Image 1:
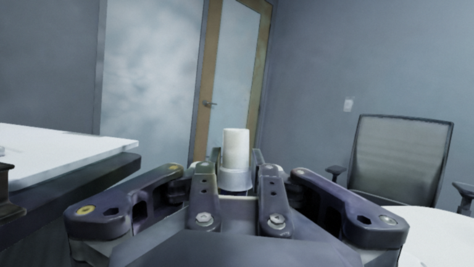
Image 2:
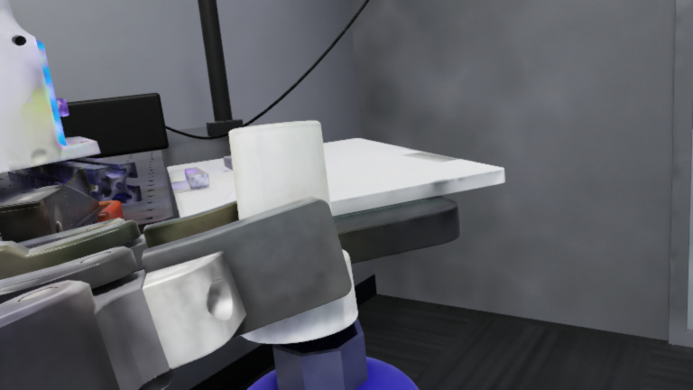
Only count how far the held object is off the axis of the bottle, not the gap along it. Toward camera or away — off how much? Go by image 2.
0.9 mm toward the camera.
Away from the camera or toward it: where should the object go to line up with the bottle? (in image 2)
Away from it
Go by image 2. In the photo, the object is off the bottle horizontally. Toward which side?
The left side
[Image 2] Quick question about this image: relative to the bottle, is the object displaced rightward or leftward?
It's displaced leftward.
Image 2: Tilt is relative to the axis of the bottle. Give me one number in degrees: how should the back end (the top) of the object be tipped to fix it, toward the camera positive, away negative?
+6°
